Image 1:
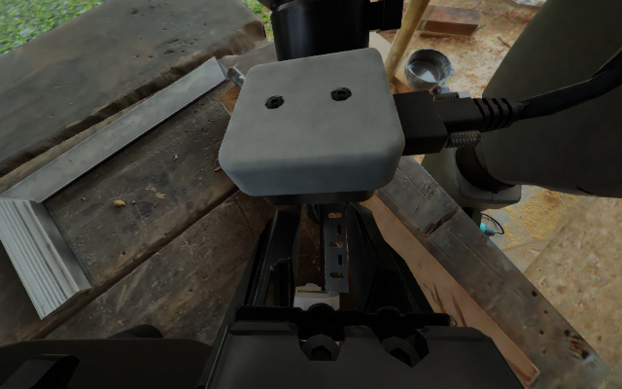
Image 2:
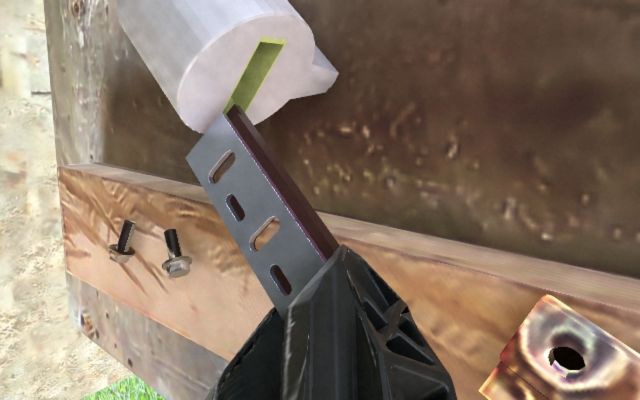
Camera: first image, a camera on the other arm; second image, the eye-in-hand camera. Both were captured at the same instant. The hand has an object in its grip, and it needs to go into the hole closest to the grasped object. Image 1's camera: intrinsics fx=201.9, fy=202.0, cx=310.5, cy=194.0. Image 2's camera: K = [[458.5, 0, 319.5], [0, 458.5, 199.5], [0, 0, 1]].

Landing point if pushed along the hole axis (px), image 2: (207, 125)
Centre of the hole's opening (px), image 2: (250, 81)
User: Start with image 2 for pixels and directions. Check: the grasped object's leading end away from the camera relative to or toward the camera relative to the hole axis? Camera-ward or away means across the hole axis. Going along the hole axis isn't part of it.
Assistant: Away
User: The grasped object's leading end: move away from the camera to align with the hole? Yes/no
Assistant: No
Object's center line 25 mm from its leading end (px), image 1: (333, 260)
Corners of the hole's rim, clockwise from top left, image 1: (297, 289), (328, 291), (329, 293), (297, 292)
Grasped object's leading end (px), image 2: (211, 132)
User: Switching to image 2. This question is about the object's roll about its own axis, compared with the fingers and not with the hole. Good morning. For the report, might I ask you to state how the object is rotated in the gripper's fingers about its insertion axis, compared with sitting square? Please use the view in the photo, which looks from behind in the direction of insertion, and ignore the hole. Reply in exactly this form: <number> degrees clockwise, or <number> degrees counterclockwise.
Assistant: 5 degrees clockwise
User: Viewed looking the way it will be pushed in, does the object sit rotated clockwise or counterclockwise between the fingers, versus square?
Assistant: clockwise
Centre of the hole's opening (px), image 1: (312, 291)
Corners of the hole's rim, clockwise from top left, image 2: (260, 41), (283, 44), (243, 114), (220, 115)
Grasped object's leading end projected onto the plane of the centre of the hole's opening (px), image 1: (334, 294)
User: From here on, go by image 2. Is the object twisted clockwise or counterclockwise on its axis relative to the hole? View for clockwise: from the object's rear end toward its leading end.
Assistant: Clockwise
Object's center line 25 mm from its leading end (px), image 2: (251, 193)
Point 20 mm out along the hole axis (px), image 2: (287, 131)
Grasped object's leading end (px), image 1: (334, 291)
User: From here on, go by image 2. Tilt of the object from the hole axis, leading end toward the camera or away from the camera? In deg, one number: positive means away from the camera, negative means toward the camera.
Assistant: 6
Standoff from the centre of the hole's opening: 2.7 mm
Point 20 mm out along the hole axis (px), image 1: (313, 267)
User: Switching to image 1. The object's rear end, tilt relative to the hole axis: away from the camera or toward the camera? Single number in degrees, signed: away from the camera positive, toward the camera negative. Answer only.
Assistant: -5
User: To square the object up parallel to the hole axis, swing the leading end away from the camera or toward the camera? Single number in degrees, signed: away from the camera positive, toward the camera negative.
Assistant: -5
